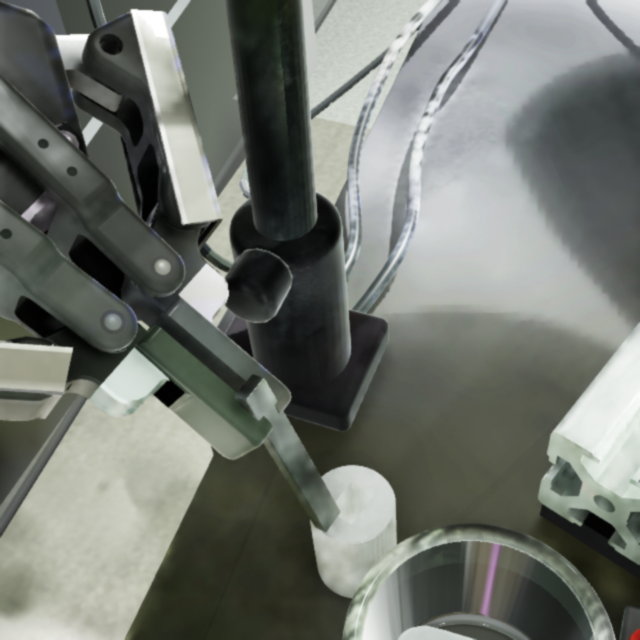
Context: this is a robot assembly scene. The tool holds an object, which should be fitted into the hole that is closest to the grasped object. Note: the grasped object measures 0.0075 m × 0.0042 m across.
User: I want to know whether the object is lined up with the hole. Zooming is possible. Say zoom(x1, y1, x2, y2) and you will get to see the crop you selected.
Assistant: zoom(270, 410, 460, 600)
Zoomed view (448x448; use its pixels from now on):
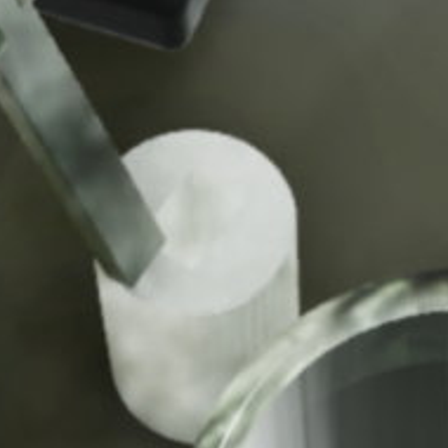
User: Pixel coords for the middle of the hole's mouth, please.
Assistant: x=192, y=218
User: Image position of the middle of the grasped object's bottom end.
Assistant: x=137, y=259
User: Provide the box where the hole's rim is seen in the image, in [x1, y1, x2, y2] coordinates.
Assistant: [138, 168, 246, 271]
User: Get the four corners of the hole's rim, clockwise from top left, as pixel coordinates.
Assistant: x=192, y=168, x=246, y=200, x=192, y=271, x=138, y=237
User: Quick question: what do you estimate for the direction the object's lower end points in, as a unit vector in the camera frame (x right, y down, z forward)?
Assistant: [0.33, 0.68, 0.66]
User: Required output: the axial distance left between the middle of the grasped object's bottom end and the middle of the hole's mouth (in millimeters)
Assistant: 4
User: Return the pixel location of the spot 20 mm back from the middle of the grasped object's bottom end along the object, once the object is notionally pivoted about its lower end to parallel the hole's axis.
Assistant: x=126, y=172
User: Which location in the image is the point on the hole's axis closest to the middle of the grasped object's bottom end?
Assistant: x=191, y=203
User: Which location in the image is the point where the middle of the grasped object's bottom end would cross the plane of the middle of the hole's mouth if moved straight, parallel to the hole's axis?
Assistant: x=139, y=274
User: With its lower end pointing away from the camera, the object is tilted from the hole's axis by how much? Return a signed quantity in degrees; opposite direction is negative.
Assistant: -7.6
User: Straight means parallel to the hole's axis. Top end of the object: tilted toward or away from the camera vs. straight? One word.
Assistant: away
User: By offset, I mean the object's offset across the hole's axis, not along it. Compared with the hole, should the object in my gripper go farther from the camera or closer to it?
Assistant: It should go farther from the camera.
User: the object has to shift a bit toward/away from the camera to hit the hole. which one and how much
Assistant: away, 7 mm
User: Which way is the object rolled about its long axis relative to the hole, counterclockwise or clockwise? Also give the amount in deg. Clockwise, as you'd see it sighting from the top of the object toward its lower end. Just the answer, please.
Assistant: 0.8° counterclockwise
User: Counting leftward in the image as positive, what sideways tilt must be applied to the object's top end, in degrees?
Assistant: -14.7°
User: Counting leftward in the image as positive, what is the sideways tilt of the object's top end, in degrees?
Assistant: 14.7°
